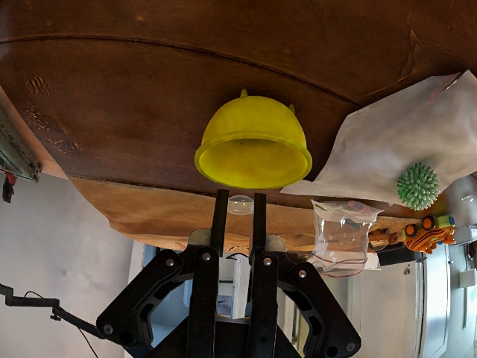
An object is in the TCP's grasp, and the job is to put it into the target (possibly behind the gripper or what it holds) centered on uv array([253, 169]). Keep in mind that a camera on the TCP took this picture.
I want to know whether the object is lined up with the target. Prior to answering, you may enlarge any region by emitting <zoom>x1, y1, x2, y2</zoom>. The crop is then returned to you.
<zoom>180, 80, 360, 260</zoom>
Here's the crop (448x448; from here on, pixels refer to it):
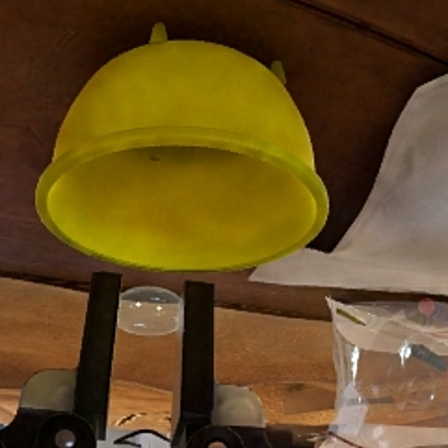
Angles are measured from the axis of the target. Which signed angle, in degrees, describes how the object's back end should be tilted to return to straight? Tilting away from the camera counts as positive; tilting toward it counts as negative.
+10°
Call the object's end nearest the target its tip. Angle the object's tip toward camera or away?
toward
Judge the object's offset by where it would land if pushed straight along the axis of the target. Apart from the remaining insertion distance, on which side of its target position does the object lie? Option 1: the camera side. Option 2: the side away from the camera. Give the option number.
2
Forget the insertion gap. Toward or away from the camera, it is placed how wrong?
Too far away from the camera
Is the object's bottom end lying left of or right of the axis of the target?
left
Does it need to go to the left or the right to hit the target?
right
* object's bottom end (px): (149, 293)
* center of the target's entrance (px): (181, 221)
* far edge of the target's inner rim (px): (176, 271)
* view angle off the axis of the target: 63 deg
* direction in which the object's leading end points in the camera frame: [0.04, -0.83, 0.56]
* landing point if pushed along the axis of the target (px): (150, 279)
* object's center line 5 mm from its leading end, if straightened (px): (148, 311)
